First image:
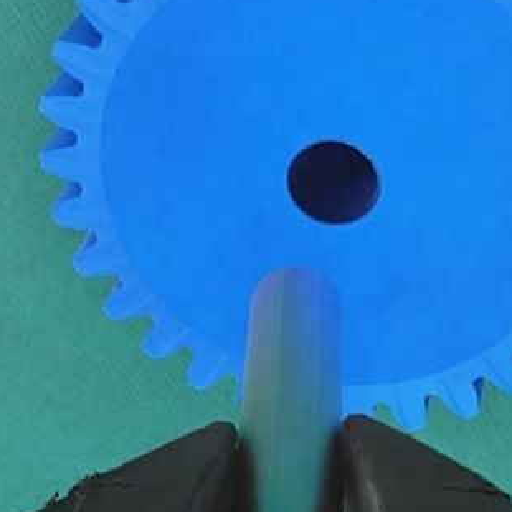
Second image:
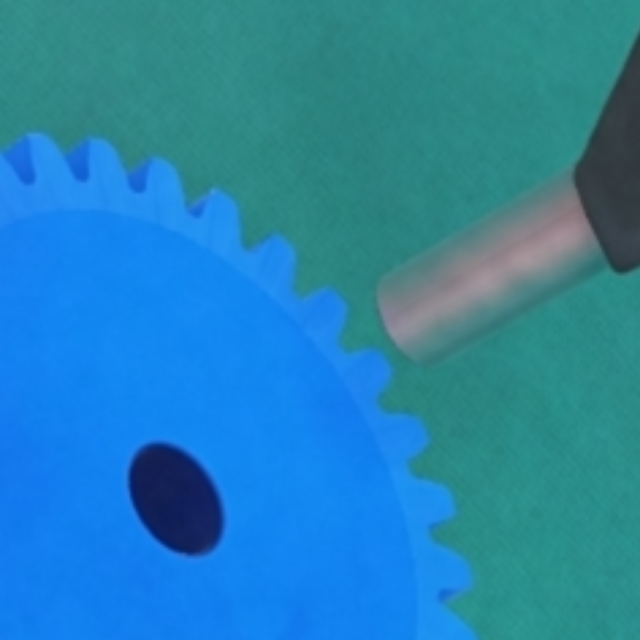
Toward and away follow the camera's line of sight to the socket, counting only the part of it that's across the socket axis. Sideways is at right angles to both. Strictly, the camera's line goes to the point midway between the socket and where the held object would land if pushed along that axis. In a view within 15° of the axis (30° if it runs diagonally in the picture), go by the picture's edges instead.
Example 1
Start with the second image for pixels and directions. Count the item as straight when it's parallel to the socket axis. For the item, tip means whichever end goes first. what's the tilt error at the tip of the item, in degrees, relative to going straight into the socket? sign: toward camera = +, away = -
+9°
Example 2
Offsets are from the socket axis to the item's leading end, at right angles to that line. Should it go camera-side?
Yes.
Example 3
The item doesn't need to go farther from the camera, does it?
No, it doesn't.
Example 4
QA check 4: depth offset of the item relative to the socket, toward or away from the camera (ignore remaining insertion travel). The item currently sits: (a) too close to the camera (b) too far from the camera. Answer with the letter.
b
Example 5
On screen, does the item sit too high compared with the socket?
Yes
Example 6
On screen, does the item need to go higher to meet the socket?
No
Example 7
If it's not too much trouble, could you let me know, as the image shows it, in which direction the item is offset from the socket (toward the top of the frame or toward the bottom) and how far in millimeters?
Toward the top of the frame, 2.7 mm
